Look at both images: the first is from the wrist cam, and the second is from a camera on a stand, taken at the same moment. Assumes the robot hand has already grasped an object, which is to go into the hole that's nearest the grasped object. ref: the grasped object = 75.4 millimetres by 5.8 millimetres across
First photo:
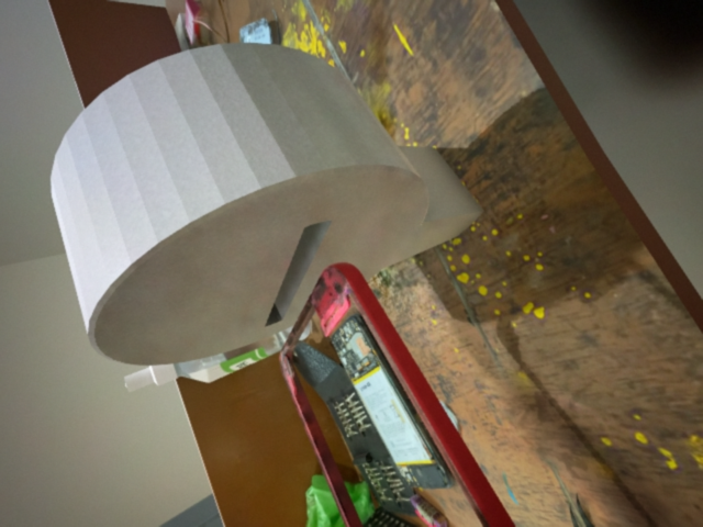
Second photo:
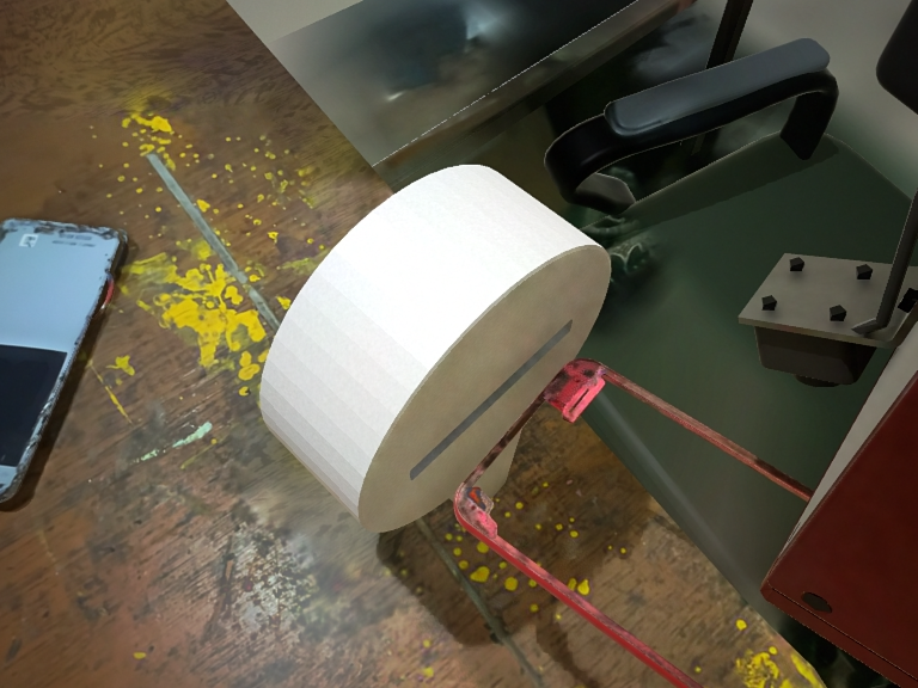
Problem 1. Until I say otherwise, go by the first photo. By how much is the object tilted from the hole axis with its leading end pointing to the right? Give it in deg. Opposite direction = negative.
0.6
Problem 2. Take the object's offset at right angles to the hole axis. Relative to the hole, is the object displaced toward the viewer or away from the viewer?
Away from the viewer
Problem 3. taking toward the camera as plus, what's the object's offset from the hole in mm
-3 mm
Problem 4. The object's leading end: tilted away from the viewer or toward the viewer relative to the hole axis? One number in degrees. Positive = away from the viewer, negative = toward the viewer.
7.1
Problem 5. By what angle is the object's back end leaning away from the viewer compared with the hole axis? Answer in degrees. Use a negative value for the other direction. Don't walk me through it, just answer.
-7.1
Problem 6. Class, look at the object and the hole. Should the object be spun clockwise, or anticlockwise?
anticlockwise
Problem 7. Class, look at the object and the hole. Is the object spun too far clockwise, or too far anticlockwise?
clockwise
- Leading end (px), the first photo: (303, 314)
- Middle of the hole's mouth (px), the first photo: (290, 285)
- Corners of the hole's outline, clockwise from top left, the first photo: (305, 226), (333, 219), (282, 320), (264, 327)
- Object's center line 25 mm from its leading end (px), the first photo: (334, 376)
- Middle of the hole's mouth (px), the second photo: (495, 396)
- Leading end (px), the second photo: (513, 425)
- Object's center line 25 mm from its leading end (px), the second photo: (577, 468)
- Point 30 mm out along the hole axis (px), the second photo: (563, 455)
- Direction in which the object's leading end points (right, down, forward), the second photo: [-0.78, -0.50, 0.37]
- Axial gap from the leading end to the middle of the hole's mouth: 11 mm
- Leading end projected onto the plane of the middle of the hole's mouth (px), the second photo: (488, 403)
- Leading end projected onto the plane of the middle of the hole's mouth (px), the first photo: (291, 288)
